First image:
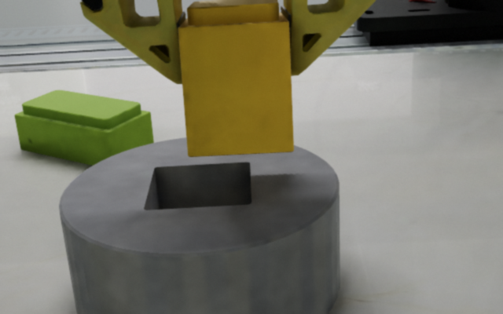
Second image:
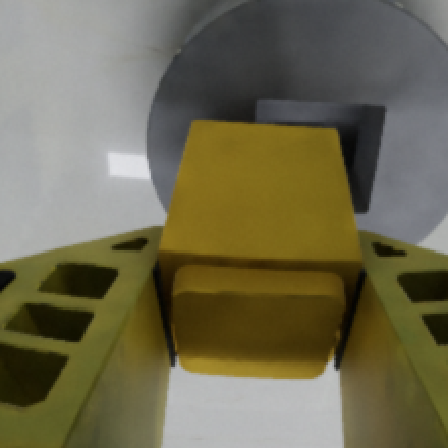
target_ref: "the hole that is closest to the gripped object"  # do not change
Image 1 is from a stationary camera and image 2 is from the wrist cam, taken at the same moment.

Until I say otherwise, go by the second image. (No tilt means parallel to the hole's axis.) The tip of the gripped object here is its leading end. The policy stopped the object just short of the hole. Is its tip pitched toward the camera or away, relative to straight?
Its tip is pitched toward the camera.
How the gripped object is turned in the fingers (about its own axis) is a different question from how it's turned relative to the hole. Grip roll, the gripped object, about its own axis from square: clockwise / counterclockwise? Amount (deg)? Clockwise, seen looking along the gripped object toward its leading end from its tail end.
clockwise, 1.4 degrees
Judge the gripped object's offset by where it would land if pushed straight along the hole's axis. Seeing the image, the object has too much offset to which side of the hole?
The left
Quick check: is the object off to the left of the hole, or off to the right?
It's off to the left.
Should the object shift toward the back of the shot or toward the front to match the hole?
Toward the back
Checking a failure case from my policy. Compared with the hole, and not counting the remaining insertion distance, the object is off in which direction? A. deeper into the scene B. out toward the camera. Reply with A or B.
B
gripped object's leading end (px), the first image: [241, 141]
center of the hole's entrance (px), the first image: [200, 184]
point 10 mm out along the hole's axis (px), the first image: [197, 156]
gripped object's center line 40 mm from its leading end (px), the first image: [234, 13]
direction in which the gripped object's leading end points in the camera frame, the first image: [0.05, 0.96, 0.27]
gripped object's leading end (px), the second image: [260, 181]
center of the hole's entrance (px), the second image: [316, 160]
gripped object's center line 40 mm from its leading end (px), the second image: [255, 325]
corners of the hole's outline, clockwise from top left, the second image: [256, 98], [386, 105], [367, 213], [250, 209]
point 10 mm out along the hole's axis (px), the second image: [319, 180]
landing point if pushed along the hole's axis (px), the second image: [261, 151]
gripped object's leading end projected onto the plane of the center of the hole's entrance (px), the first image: [244, 184]
